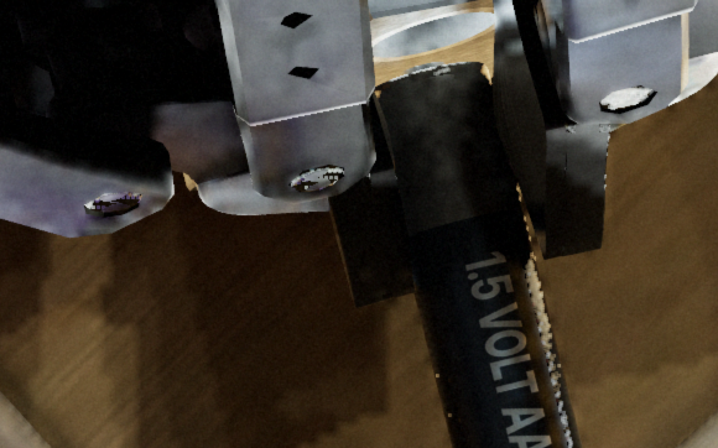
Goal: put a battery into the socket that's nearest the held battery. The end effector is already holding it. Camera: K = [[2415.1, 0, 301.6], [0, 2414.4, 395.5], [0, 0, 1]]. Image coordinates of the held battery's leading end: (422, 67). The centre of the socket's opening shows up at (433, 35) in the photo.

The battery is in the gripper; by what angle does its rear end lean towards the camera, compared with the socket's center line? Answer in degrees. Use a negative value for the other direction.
-3

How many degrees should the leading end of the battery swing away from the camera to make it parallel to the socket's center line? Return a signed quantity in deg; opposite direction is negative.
3

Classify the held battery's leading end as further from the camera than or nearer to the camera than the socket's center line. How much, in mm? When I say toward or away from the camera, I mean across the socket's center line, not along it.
further, 0.3 mm

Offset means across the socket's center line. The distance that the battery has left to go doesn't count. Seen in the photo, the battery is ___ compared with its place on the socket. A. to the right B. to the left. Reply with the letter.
B

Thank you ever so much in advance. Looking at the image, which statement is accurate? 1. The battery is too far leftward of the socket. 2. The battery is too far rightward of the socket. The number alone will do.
1

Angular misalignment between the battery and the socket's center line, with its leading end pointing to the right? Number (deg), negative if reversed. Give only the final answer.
1

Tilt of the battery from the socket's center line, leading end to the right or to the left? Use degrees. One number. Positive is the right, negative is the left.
1

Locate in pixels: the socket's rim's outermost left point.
(370, 53)

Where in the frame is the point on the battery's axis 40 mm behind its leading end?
(508, 413)

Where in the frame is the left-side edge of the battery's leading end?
(363, 83)

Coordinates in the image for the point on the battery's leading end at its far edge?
(425, 77)

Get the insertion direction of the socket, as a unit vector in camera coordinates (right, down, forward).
[-0.25, -0.96, 0.09]

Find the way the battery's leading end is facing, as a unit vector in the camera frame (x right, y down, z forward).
[-0.24, -0.97, 0.04]

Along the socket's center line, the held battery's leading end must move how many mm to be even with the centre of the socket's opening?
3.1 mm

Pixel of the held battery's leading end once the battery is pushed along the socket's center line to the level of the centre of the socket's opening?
(415, 41)

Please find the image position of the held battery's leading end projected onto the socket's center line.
(440, 62)
